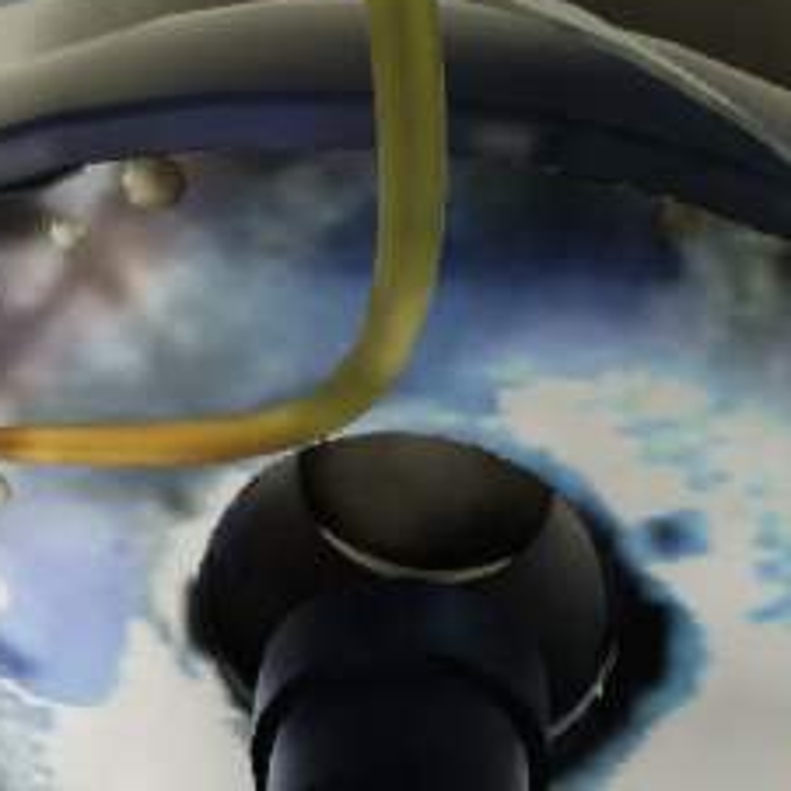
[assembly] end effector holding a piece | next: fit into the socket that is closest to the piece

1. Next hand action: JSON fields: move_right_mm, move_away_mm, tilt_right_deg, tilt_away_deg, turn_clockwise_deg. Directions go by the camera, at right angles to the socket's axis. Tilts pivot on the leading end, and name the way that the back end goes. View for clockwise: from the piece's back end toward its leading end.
{"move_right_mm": -0.4, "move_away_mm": -2.5, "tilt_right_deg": -4, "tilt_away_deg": -2, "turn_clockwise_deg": 0}

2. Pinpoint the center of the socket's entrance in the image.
(406, 612)

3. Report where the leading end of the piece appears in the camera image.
(402, 685)

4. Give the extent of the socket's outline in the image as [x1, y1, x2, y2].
[201, 433, 616, 780]

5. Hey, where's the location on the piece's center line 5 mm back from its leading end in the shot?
(399, 748)

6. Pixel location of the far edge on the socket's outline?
(383, 777)

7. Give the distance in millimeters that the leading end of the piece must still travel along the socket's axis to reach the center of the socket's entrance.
3 mm

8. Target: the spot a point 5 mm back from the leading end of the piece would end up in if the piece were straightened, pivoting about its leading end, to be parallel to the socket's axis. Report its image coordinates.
(394, 744)

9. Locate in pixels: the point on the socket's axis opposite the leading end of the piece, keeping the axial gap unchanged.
(401, 648)

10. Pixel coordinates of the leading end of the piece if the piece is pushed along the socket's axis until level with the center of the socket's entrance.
(407, 649)
